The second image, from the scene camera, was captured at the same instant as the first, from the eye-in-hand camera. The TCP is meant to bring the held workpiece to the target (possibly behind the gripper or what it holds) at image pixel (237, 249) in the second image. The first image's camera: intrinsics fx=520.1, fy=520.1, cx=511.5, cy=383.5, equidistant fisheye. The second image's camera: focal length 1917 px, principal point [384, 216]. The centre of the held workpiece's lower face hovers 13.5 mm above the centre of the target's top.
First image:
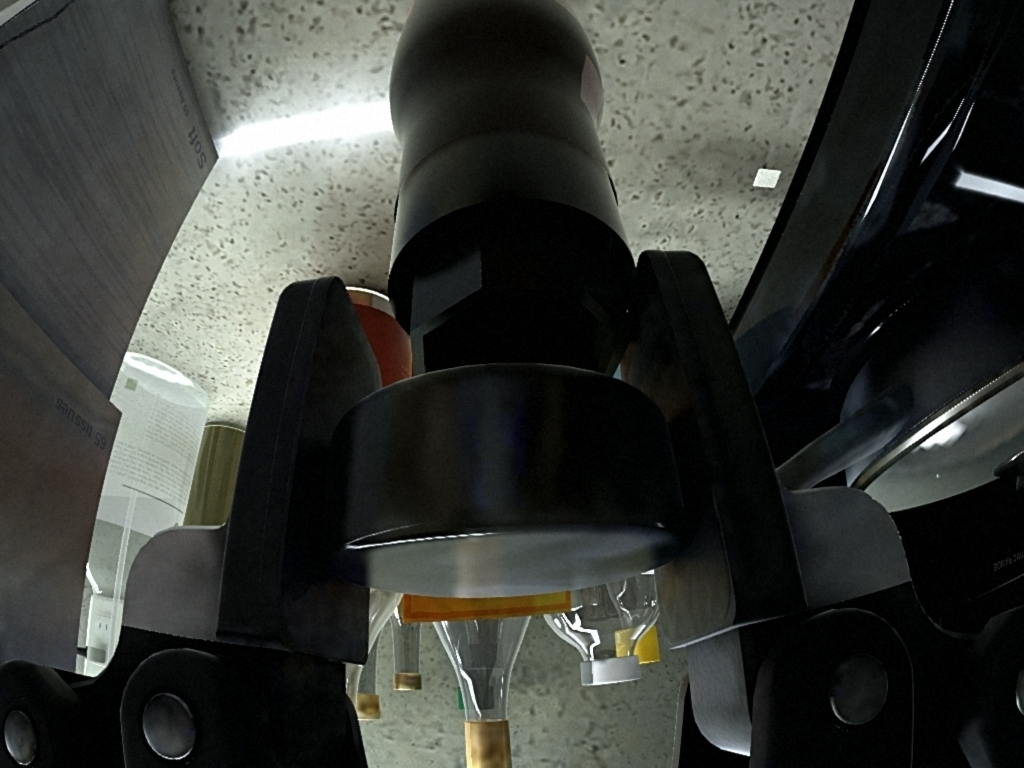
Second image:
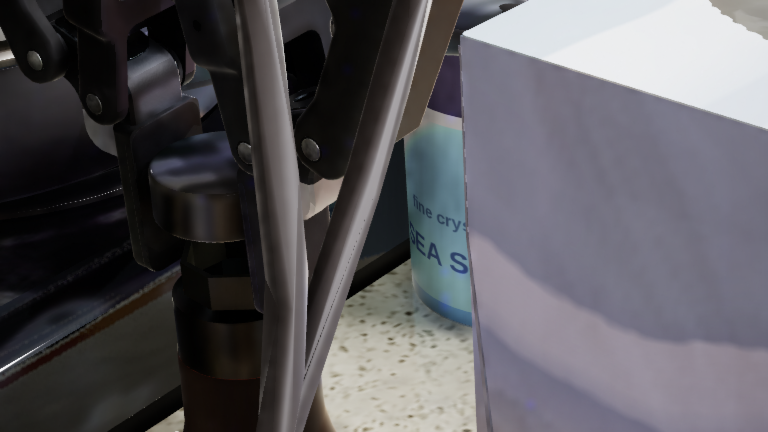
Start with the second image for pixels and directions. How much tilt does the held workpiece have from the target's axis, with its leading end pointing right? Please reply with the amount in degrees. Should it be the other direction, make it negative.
-1
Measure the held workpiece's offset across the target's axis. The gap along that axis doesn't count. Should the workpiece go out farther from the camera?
Yes
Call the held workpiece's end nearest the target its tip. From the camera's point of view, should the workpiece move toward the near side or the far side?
Toward the far side.
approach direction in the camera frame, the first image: [-0.06, -0.85, 0.52]
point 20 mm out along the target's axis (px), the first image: [531, 524]
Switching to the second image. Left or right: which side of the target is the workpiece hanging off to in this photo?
left
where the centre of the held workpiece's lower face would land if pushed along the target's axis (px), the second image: [231, 261]
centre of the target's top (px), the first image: [518, 360]
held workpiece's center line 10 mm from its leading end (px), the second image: [221, 170]
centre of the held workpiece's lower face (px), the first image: [500, 449]
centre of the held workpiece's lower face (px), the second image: [225, 209]
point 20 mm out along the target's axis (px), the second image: [229, 173]
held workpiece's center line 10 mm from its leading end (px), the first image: [505, 549]
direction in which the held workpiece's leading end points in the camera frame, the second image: [0.05, 0.88, 0.47]
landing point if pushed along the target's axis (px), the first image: [494, 337]
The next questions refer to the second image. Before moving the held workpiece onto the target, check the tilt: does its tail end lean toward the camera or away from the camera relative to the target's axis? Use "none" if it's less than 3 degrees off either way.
none
